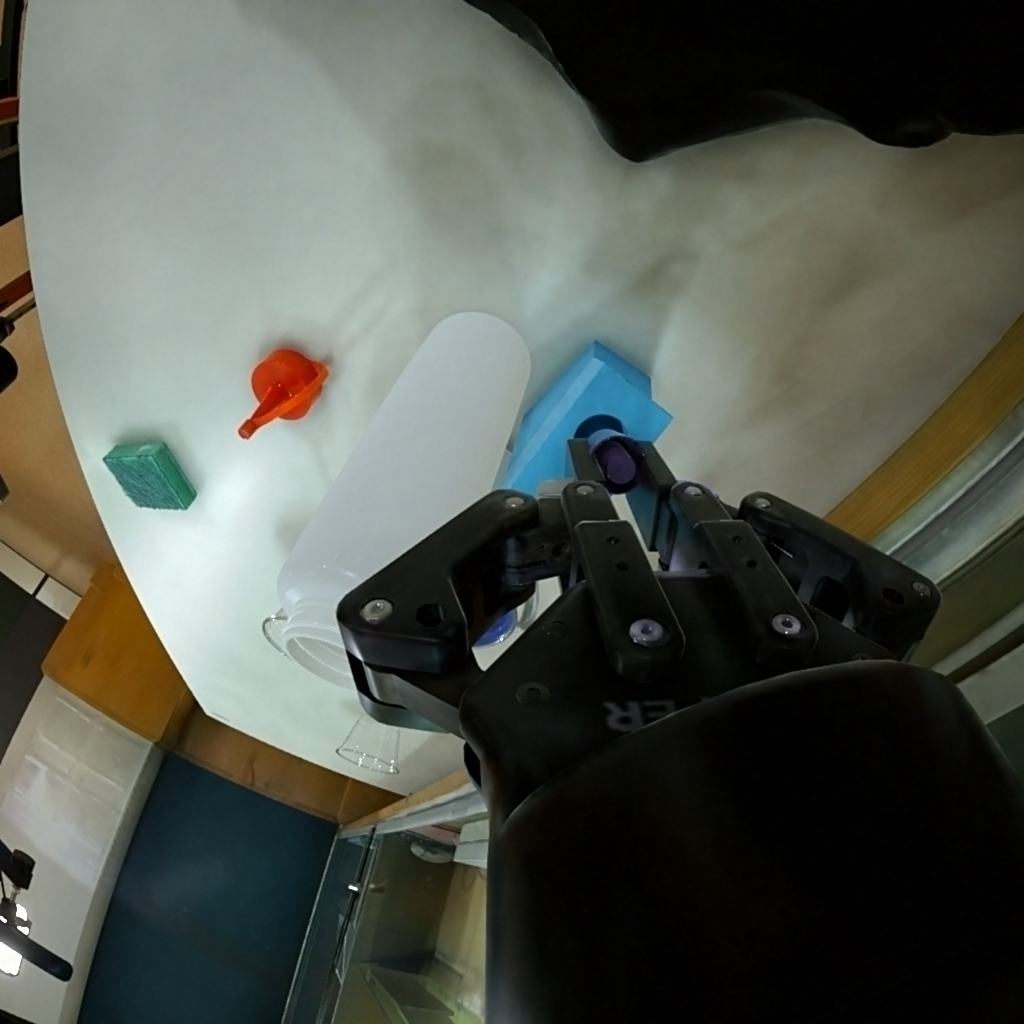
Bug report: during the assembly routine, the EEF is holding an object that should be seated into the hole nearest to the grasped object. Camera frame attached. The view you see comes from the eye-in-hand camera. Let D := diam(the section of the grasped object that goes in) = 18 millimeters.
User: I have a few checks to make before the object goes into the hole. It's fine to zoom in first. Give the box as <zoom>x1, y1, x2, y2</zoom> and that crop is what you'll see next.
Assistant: <zoom>550, 390, 660, 500</zoom>
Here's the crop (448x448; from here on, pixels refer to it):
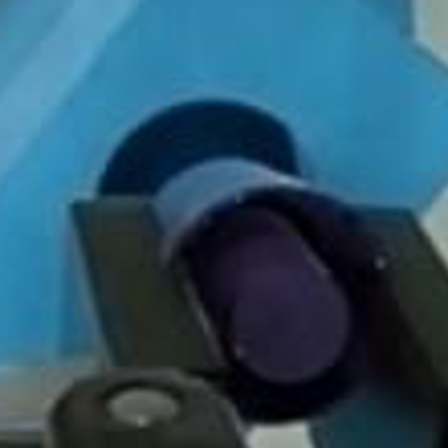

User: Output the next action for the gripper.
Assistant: Swing the object's back end 3° left, pivoting on its leading end. Then guide it straight in.
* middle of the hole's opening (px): [211, 215]
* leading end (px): [226, 247]
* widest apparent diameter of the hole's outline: 234 px
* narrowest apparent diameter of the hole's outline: 227 px
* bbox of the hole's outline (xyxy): [94, 99, 326, 328]
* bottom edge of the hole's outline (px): [205, 329]
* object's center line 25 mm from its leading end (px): [283, 314]
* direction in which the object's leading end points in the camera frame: [0.01, -0.32, 0.95]

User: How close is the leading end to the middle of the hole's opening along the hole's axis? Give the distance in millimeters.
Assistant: Hard to tell from nearly end-on: probably 3 to 23 mm. A side view would settle it.
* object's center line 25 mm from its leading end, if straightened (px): [267, 325]
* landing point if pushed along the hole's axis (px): [209, 216]
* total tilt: 3°
